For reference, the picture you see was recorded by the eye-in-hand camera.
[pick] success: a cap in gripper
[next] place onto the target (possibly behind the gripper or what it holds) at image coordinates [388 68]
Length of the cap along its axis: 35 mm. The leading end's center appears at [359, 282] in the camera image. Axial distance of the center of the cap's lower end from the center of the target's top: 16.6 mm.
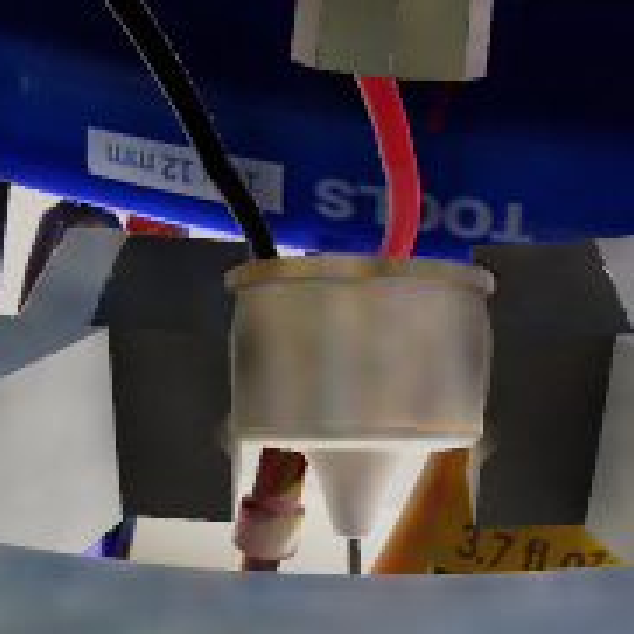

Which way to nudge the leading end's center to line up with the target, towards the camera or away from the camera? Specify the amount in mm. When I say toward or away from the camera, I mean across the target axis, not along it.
Hard to tell from this view: somewhere between 7.0 mm towards and 5.0 mm away. I'd look again from closer, or from another side.

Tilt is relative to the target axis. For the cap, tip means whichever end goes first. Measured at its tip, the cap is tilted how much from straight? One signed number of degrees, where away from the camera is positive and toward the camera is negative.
+28°

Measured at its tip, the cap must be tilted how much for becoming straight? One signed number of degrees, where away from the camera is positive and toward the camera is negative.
-28°

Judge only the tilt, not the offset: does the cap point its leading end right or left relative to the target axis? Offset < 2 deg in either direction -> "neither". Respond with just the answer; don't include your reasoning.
left

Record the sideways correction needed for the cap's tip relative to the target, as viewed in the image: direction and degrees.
Right, 5°

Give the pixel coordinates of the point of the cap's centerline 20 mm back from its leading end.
[352, 546]

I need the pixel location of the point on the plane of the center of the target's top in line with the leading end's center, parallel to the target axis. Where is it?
[383, 65]

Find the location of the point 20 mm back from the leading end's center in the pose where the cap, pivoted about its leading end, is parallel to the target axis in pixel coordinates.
[331, 513]
